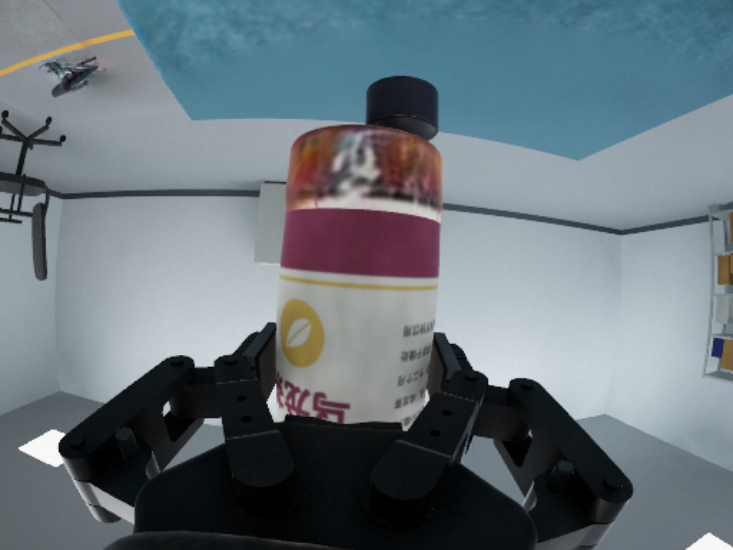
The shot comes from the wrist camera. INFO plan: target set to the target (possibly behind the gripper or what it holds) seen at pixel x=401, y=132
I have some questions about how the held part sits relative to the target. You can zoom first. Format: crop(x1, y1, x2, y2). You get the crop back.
crop(140, 0, 520, 380)
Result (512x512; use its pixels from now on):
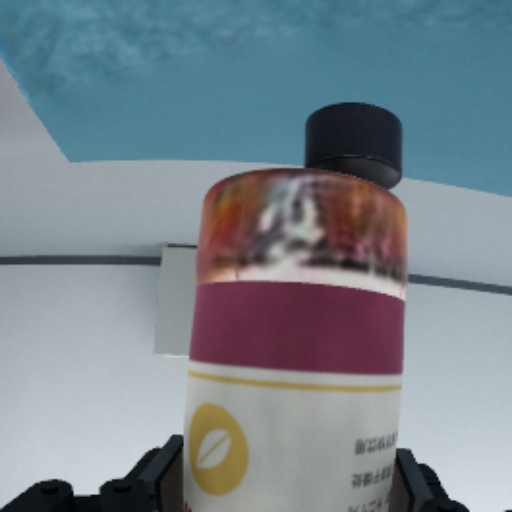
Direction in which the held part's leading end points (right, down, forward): [0.07, -1.00, -0.05]
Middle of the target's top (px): (352, 178)
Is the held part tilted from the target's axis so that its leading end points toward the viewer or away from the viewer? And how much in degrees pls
Toward, 4 deg
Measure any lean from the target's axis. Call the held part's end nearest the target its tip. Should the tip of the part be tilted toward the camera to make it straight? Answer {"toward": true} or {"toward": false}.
{"toward": false}
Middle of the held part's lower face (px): (305, 198)
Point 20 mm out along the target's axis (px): (350, 239)
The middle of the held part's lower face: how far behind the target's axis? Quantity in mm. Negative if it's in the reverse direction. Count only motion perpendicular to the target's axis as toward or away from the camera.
5.0
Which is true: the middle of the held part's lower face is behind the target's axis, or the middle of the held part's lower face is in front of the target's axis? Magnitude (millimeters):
Behind, 5.0 mm
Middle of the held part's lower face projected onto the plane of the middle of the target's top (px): (306, 182)
